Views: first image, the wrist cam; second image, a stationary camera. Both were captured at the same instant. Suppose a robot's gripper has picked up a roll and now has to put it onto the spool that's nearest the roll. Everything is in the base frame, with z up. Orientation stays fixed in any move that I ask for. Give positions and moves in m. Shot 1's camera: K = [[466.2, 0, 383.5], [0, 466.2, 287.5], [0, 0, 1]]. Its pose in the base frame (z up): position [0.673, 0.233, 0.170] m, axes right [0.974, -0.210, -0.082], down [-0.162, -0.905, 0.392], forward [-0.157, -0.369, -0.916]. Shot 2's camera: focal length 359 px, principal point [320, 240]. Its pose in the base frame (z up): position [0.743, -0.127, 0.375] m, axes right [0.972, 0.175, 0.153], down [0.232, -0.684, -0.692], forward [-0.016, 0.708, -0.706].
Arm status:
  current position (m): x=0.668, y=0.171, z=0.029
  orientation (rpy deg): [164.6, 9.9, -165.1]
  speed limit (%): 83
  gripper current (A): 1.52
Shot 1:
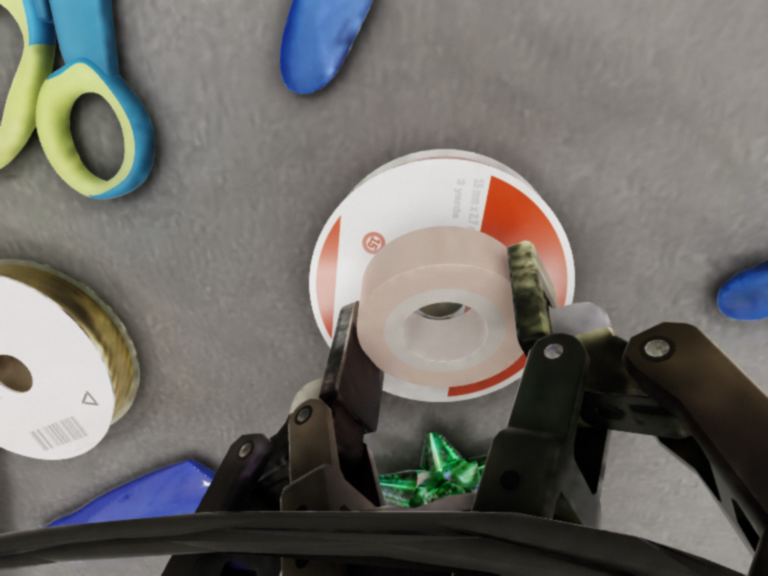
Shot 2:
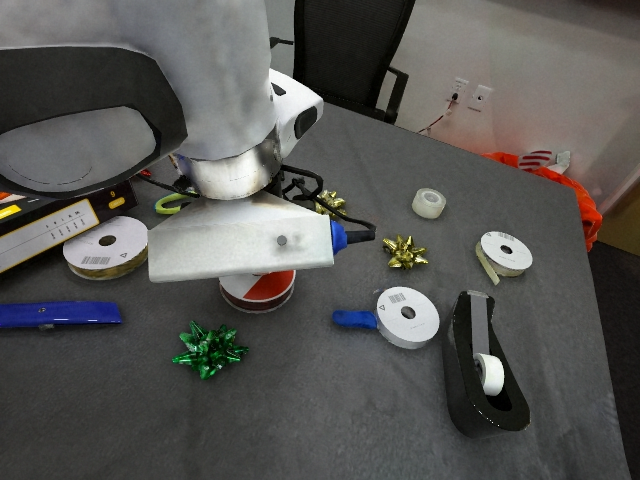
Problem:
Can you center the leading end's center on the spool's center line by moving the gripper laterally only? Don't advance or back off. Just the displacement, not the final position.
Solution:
x=-0.002, y=-0.009, z=0.000
